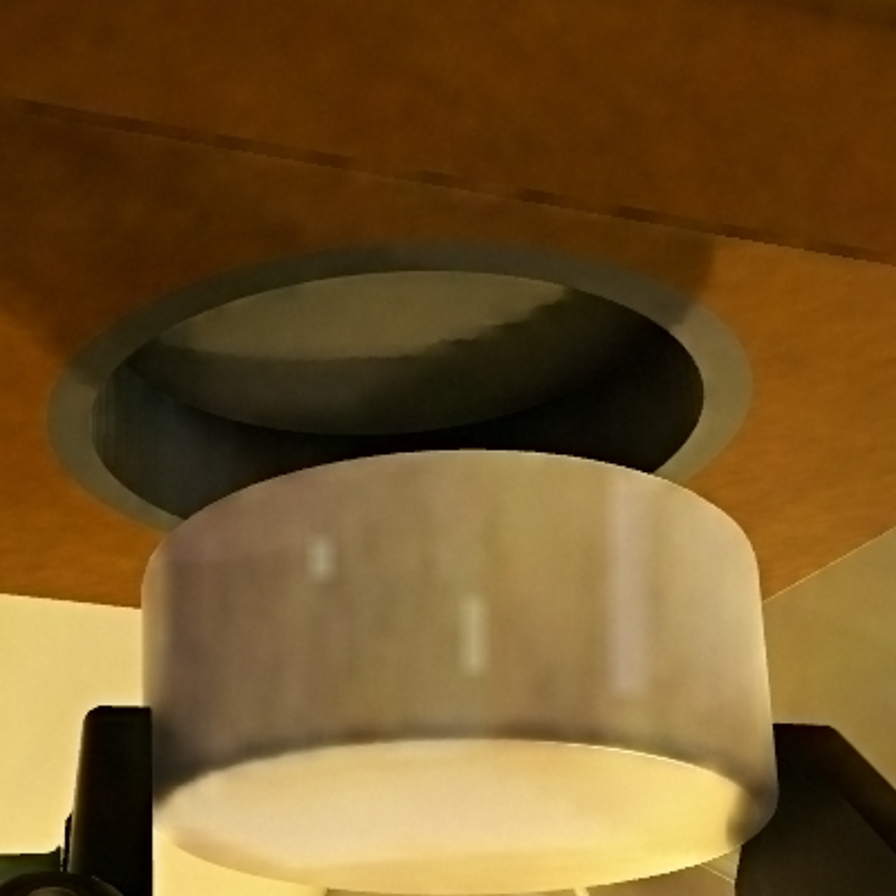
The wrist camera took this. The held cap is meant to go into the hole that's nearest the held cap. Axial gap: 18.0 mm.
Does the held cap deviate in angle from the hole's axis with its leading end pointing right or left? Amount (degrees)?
Right, 1°

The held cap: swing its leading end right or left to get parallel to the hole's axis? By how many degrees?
Left, 1°

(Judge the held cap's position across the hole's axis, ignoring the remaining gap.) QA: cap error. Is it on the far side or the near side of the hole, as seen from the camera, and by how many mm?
Near side, 1.2 mm

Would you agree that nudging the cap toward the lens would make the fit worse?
Yes

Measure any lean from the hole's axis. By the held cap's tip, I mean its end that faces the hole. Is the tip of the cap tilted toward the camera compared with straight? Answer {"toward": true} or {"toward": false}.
{"toward": false}

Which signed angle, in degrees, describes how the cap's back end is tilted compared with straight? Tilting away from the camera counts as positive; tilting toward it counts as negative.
-2°

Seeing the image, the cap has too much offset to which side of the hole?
The right
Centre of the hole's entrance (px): (389, 432)
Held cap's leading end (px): (439, 580)
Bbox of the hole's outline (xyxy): [90, 271, 702, 547]
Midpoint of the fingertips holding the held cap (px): (440, 784)
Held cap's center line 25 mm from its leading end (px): (448, 814)
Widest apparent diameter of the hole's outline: 613 px
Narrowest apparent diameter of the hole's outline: 274 px
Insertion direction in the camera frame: [0.02, -0.93, 0.36]
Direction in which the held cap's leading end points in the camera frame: [0.04, -0.92, 0.39]
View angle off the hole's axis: 64°
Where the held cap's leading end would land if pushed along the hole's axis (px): (430, 425)
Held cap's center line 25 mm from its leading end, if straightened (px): (451, 816)
